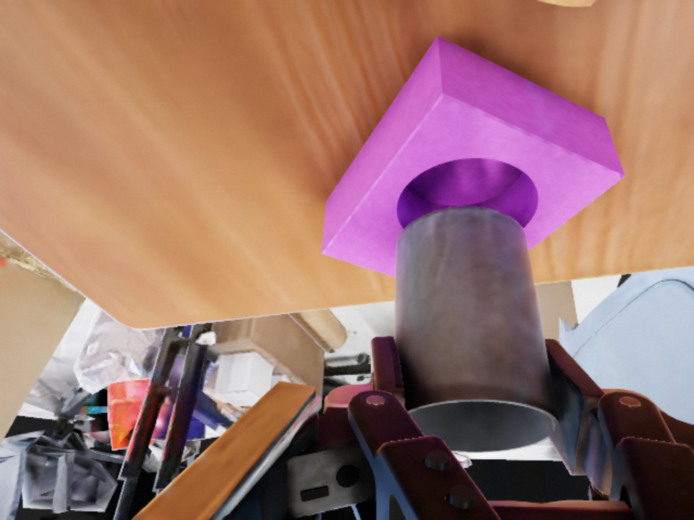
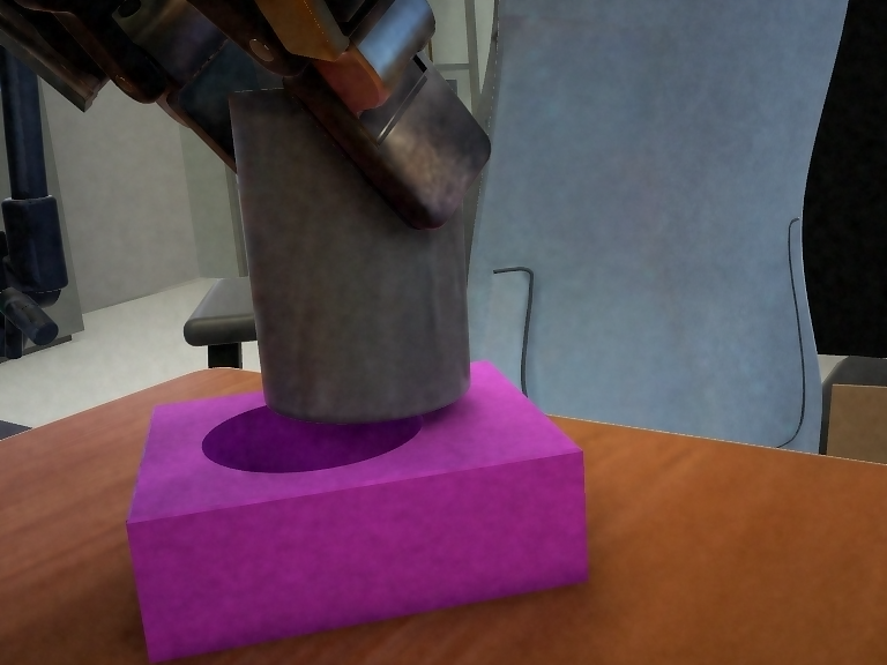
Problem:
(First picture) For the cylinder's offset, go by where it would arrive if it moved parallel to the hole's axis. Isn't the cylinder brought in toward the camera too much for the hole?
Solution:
No
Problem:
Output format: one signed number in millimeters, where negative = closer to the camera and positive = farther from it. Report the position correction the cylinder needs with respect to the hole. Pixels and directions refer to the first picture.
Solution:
-13.5
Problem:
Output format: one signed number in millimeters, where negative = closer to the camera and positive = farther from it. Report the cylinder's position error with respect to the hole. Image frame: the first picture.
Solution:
13.5
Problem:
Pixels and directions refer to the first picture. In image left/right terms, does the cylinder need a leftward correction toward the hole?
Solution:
No
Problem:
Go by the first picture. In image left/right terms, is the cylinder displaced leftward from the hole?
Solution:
Yes
